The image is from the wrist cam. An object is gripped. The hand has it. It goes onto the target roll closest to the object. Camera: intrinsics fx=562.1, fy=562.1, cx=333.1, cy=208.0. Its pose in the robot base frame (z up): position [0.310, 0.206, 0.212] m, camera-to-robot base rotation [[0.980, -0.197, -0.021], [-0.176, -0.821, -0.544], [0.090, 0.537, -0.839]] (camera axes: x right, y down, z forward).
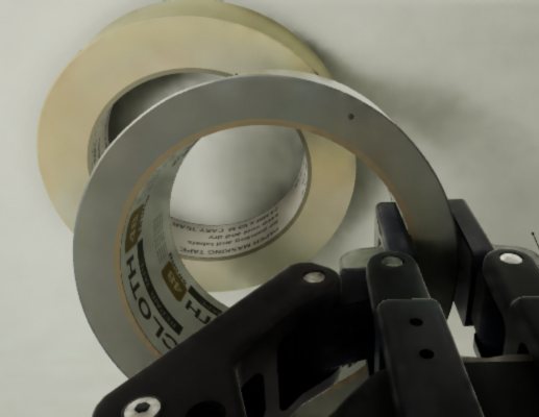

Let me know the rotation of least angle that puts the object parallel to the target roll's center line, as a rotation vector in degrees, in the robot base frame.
[18, 1, 0]
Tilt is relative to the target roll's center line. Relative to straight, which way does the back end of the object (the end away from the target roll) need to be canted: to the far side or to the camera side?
Far side
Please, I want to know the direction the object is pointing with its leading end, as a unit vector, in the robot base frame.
[0.02, -0.31, -0.95]
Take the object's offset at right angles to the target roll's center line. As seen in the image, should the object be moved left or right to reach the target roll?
Left
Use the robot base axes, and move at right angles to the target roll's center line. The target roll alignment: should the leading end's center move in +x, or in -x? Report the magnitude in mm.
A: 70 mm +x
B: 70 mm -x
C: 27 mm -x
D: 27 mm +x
C
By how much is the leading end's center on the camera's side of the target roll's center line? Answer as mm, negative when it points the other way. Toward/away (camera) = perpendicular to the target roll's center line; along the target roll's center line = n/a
-1
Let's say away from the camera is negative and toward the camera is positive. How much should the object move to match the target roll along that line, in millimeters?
+1 mm
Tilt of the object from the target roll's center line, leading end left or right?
Right
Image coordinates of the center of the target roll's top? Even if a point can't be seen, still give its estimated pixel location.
[202, 174]
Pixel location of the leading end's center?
[281, 219]
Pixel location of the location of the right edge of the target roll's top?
[354, 190]
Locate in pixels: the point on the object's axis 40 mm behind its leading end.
[270, 259]
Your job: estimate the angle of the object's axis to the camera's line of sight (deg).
17°
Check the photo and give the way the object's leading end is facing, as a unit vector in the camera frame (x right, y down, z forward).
[-0.02, -0.26, 0.96]
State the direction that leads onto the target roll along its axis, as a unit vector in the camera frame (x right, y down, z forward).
[-0.09, -0.54, 0.84]
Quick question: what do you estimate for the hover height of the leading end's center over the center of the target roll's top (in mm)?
23 mm
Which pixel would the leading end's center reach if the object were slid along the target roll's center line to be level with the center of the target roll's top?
[280, 185]
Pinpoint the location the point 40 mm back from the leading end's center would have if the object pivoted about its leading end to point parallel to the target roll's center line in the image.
[282, 296]
